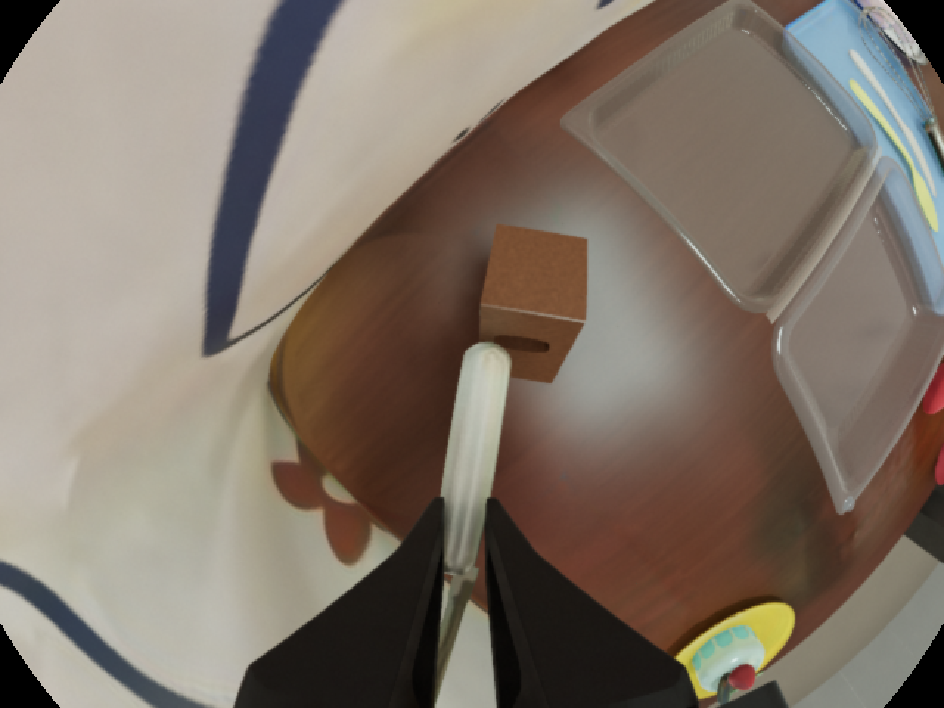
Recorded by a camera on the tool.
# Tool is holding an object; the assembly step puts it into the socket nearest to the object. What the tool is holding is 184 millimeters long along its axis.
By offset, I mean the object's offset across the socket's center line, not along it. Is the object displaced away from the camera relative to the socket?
Yes
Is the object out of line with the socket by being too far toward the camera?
No
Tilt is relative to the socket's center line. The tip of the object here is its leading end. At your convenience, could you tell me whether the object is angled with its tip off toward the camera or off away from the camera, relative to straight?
Away
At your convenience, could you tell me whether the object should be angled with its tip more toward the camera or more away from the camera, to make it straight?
Toward
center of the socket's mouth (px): (521, 344)
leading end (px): (490, 344)
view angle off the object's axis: 54°
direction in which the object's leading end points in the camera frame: [0.16, -0.81, 0.57]
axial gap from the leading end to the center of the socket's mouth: 1.3 mm
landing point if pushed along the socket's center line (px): (490, 341)
